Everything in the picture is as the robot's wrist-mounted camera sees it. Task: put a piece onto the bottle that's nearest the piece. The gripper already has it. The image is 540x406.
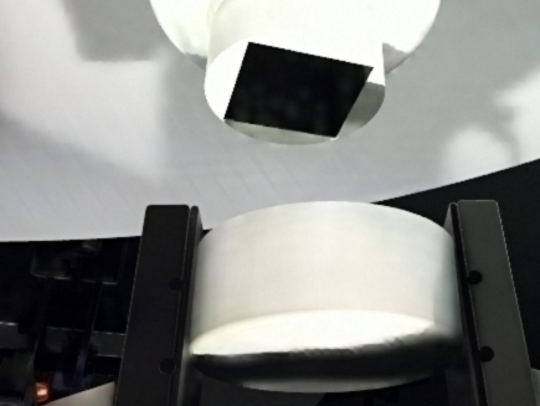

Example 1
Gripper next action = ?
Tilt the piece's rear end 4° closer to the camera, pivoting on its leading end. Shift the piece 5 mm left and 4 mm closer to the camera. Then guide it straight on.
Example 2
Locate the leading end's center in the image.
(328, 259)
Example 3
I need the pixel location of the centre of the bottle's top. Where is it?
(296, 93)
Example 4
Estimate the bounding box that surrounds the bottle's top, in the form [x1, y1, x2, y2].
[204, 29, 384, 144]
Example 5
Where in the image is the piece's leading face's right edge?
(454, 258)
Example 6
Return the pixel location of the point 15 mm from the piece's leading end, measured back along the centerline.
(328, 358)
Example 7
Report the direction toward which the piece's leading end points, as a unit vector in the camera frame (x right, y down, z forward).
[-0.04, -0.84, 0.53]
